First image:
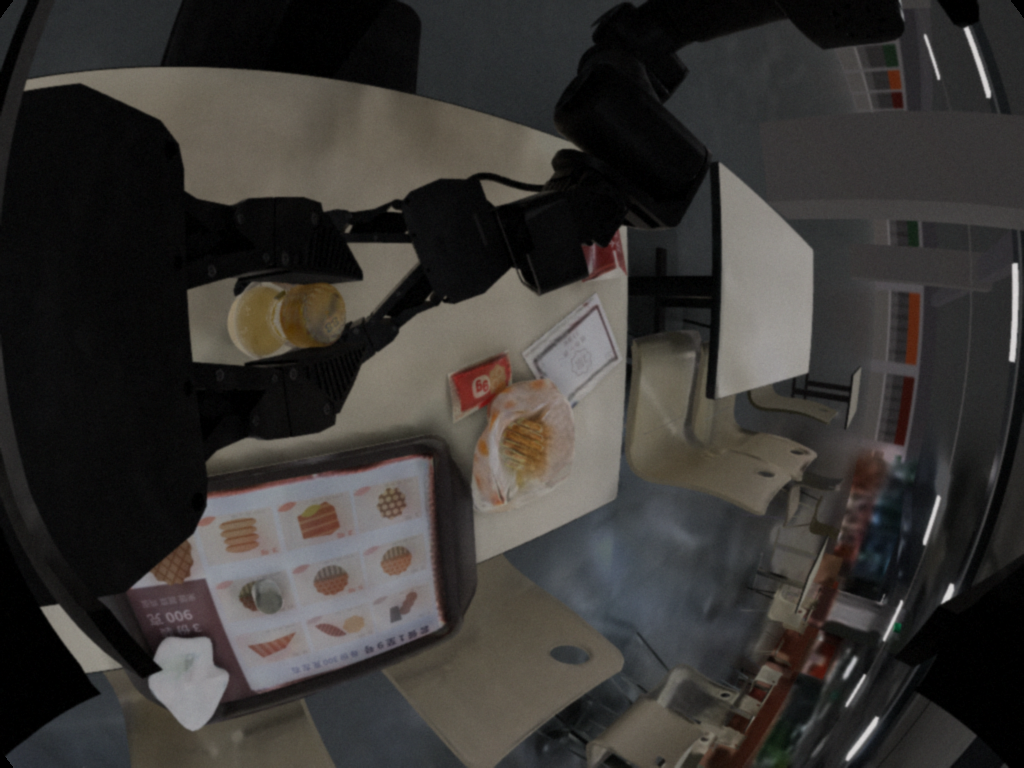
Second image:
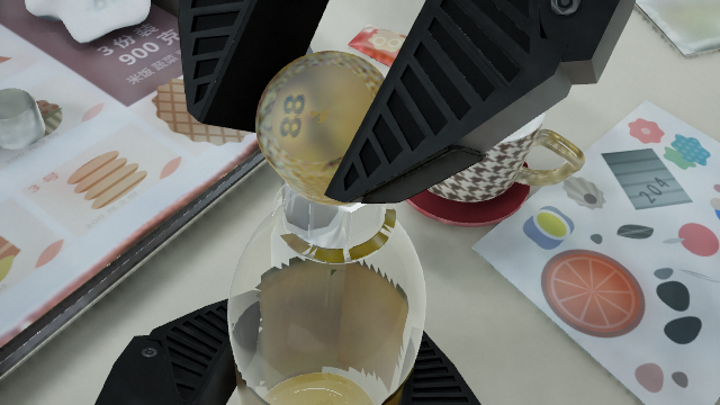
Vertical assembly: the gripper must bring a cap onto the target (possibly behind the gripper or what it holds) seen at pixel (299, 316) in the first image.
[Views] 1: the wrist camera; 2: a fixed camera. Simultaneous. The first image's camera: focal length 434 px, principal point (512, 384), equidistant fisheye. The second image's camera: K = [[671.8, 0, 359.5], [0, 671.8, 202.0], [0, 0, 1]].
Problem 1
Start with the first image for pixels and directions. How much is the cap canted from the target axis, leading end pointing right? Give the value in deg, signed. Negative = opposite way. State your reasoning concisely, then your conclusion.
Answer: Leading end at (303, 316)
10 mm back along its center line: (316, 315)
If it were straight, that would be at (307, 315)
The difference has a component of 9.6 px right
At about 2.0 px/mm, that's 9.6 / 2.0 = 4.8 mm
Its tail end leans asin(4.8 / 10) = 29° that way, so its leading end points left
Answer: -29
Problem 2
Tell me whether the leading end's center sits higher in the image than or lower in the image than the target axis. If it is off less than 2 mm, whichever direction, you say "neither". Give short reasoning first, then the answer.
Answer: Leading end at (303, 316), target at (299, 316)
Gap along the axis ≈ 9.7 mm
Pushed straight on, it lands at (299, 316)
Its miss has a component of 0.1 px down in the image
Scale that way ≈ 1.96 px/mm
Offset = 0.1 / 1.96 = 0.1 mm
Answer: neither
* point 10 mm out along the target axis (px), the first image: (304, 316)
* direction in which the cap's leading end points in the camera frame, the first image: [-0.93, -0.04, 0.36]
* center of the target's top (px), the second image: (337, 171)
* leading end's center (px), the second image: (340, 141)
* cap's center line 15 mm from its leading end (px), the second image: (323, 115)
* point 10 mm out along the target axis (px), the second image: (339, 141)
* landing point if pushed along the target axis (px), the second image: (338, 170)
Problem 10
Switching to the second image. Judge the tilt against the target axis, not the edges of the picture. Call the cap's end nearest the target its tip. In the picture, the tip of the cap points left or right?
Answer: right
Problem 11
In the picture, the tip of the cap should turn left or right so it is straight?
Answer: left
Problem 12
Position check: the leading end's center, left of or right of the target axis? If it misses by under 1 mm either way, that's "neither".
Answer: neither
